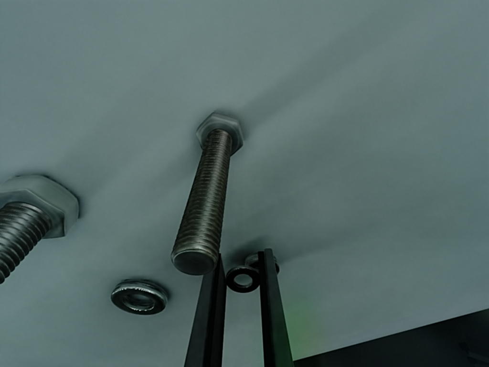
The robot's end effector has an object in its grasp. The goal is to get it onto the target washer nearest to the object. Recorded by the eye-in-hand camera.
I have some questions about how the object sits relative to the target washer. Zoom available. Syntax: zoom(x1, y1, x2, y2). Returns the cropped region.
zoom(180, 237, 310, 367)
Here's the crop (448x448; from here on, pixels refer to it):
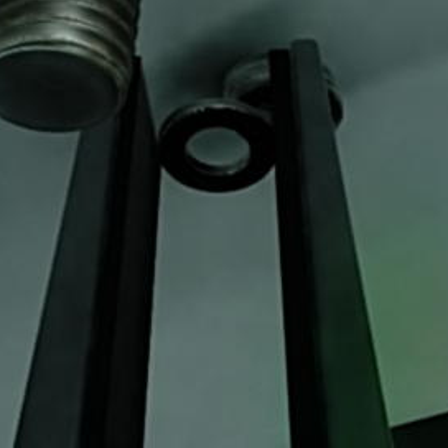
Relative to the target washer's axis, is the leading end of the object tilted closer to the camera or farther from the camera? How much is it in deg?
10.4° farther
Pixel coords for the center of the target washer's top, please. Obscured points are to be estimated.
[284, 117]
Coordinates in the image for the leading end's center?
[217, 141]
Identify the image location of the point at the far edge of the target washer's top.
[284, 150]
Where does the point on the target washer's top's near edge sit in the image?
[285, 81]
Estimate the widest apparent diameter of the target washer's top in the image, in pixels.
117
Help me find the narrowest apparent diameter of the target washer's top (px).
68
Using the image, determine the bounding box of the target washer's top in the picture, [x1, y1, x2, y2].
[226, 81, 343, 150]
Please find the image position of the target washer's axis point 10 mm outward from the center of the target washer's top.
[287, 173]
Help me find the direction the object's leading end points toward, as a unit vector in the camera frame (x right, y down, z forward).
[0.01, -0.44, 0.90]
